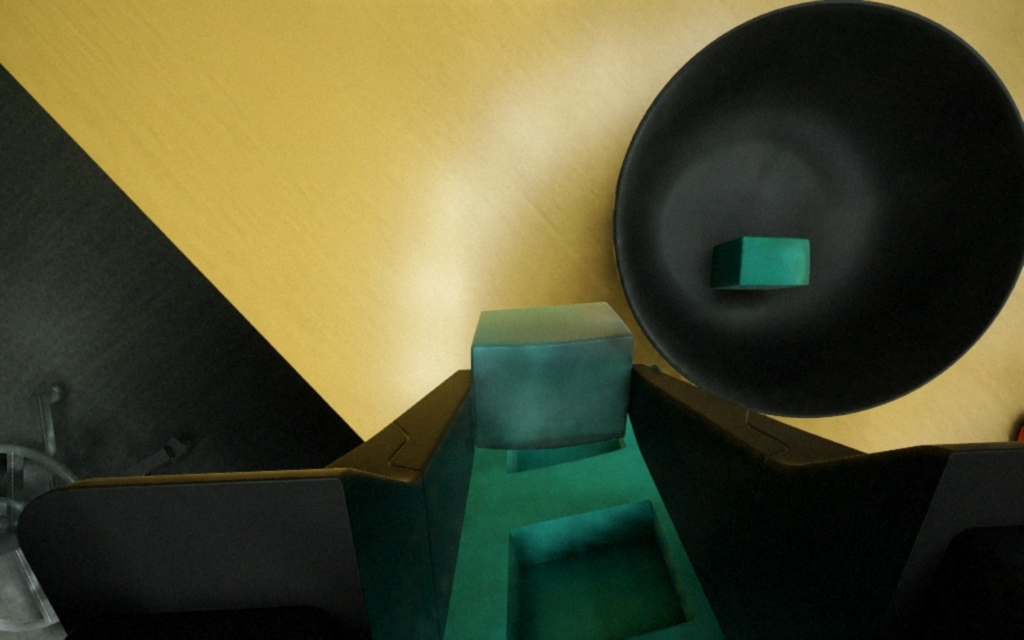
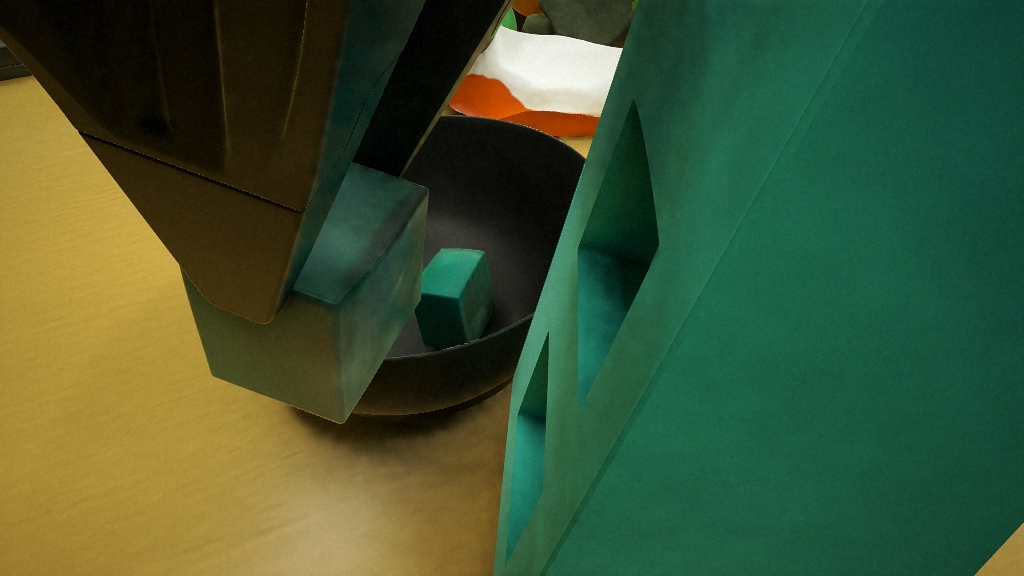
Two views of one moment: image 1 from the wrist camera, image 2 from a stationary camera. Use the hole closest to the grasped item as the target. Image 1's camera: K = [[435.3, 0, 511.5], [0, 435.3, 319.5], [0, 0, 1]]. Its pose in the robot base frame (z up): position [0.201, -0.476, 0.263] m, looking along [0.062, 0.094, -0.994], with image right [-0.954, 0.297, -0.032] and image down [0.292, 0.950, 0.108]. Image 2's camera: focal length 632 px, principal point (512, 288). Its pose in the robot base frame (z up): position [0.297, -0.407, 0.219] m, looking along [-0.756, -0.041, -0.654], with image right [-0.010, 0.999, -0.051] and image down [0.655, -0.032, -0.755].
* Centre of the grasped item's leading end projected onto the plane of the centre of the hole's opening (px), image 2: (573, 339)
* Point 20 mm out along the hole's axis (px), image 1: (574, 513)
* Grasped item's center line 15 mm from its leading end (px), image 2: (322, 279)
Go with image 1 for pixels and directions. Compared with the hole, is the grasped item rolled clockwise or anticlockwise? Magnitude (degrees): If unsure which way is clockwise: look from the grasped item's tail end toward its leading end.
Anticlockwise, 1°
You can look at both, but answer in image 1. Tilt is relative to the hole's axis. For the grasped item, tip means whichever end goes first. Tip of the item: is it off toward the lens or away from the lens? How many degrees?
Toward the lens, 2°
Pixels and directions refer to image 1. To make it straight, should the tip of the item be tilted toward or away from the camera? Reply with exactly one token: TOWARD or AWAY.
AWAY
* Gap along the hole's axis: 35.4 mm
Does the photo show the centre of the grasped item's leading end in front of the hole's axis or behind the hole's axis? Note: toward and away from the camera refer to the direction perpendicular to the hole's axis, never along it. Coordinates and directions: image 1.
Behind
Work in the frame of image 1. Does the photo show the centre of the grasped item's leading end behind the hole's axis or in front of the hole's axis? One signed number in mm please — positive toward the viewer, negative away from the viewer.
-22.0
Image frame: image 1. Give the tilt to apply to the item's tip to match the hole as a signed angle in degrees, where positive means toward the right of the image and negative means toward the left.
+12°
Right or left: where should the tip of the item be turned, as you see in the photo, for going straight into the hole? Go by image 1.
right
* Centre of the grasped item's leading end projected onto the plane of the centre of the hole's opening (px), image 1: (569, 508)
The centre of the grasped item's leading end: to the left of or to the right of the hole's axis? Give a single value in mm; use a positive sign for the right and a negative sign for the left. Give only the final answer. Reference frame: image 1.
-1.2
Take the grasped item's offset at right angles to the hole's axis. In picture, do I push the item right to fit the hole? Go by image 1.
Yes
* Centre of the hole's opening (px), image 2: (607, 247)
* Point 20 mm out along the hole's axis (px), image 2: (495, 223)
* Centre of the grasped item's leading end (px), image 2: (394, 303)
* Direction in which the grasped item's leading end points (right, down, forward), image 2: [0.95, 0.30, -0.10]
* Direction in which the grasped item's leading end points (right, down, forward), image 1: [0.04, 0.95, 0.31]
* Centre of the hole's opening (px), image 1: (588, 568)
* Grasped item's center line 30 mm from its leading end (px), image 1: (545, 320)
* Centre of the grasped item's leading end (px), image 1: (546, 417)
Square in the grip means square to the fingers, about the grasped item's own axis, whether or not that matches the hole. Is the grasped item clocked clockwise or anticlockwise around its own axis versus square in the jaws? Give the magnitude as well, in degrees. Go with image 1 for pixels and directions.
Clockwise, 1°
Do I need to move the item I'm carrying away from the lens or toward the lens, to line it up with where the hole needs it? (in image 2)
I need to move it toward the lens.
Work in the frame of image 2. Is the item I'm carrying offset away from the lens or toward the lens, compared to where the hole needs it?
It's offset away from the lens.
